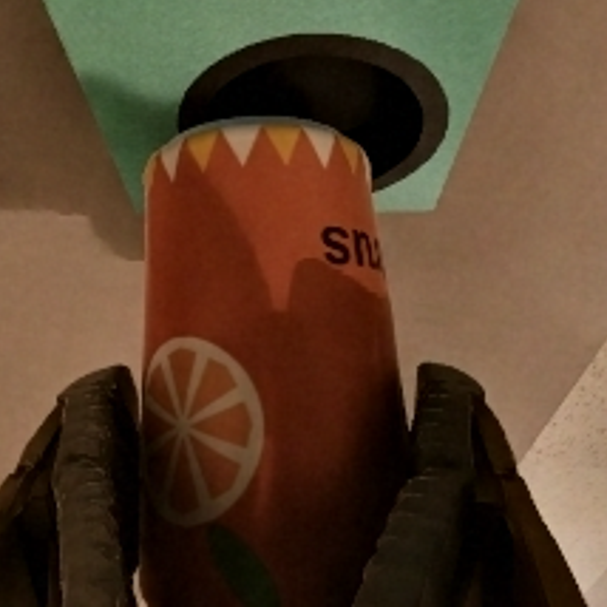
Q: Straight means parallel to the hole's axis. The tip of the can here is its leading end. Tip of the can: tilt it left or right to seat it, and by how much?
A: Right by 4°
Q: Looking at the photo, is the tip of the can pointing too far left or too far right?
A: It's pointing too far left.
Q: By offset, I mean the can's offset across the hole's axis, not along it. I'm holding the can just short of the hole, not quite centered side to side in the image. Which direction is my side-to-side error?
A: Leftward.
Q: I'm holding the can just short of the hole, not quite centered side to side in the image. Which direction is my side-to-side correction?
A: Rightward.
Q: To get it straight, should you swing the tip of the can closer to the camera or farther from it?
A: farther
